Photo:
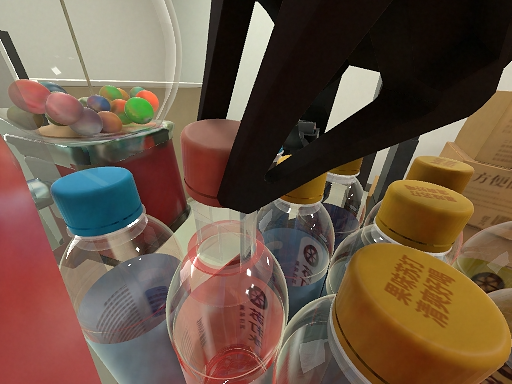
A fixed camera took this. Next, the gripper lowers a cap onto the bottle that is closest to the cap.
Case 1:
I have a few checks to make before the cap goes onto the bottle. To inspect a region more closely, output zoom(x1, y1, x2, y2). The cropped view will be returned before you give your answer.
zoom(130, 90, 310, 270)
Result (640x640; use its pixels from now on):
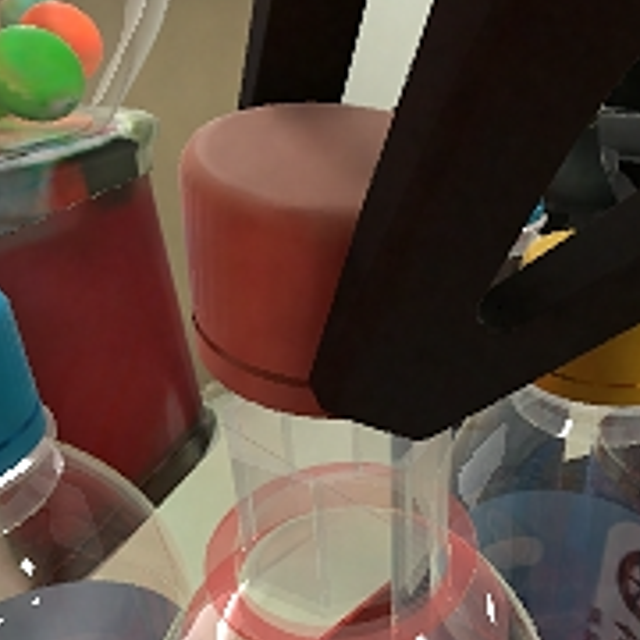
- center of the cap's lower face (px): (336, 328)
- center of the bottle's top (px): (336, 412)
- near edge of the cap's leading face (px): (339, 419)
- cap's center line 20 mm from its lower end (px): (341, 153)
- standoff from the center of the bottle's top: 6 mm
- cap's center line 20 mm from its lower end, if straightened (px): (326, 143)
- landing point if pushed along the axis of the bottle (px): (338, 378)
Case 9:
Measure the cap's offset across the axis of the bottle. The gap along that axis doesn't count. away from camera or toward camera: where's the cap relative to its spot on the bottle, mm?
away from camera, 7 mm
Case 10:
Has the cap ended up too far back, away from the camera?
Yes
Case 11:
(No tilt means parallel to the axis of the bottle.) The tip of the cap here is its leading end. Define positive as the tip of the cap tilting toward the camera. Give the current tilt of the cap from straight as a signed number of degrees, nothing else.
-9
